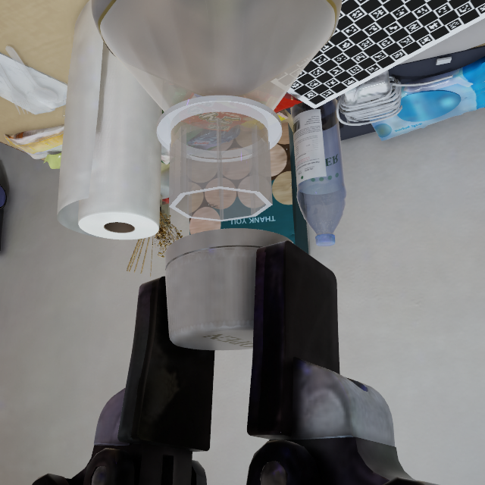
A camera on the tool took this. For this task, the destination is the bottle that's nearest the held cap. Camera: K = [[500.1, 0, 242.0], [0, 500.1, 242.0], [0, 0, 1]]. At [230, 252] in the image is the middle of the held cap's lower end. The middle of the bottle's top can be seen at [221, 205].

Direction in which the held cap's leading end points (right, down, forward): [-0.05, -0.94, 0.34]
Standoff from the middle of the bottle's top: 12.8 mm
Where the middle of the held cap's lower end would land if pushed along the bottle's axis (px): [229, 202]
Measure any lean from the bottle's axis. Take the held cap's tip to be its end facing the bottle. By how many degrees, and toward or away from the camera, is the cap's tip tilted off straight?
4.7 degrees, away from the camera.
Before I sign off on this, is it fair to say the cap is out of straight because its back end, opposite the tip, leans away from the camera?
No
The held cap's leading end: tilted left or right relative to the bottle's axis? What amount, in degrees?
1.2 degrees left
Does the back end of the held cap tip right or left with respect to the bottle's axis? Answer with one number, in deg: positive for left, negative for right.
-1.2
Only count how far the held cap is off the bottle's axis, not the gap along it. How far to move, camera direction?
2.3 mm away from the camera.
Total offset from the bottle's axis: 3.1 mm
